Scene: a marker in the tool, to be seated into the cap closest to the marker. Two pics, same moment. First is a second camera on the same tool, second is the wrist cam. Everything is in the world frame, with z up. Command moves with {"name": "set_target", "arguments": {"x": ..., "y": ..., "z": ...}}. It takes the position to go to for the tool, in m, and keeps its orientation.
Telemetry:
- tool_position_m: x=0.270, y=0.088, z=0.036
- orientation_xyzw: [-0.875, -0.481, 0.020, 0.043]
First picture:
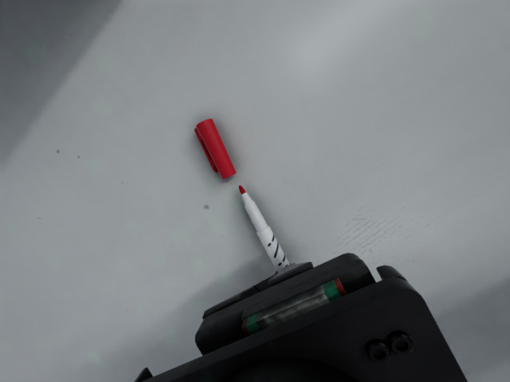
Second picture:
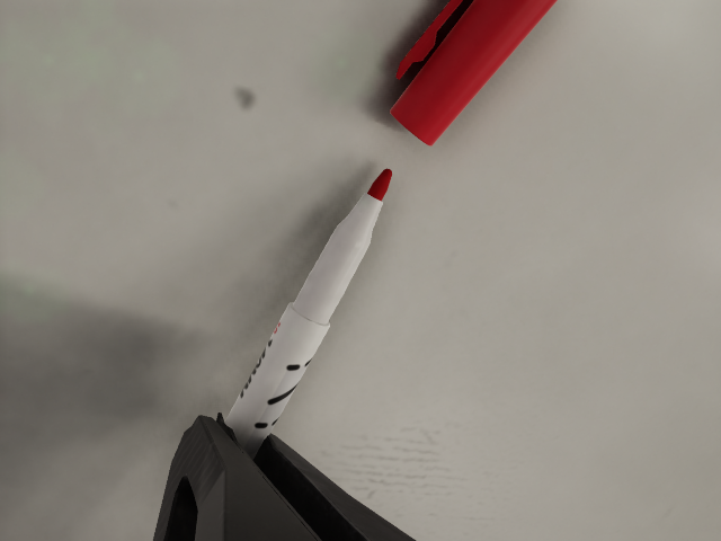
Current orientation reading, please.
[-0.875, -0.481, 0.020, 0.043]
